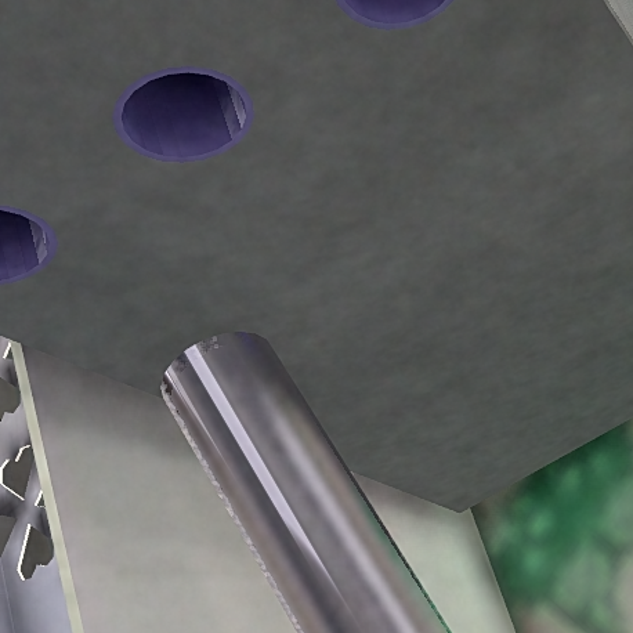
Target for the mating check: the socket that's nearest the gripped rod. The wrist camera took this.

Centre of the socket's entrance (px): [185, 116]
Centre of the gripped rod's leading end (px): [219, 372]
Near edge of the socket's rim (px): [173, 73]
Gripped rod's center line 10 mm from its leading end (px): [286, 485]
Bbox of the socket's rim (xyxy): [122, 73, 245, 156]
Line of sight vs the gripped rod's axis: 54°
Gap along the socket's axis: 24.6 mm
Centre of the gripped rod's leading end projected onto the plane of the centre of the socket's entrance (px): [138, 97]

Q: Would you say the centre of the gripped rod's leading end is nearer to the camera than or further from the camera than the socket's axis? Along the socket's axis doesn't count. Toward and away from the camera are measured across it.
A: Nearer

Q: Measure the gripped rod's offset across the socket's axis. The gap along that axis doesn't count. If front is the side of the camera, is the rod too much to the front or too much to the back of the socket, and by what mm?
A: Too much to the front, 2.7 mm.

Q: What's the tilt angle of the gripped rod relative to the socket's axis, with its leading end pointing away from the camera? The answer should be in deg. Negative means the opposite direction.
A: 5

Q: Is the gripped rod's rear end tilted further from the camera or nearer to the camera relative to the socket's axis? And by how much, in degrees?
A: 5° nearer

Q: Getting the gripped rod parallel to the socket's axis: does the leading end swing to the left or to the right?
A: Right
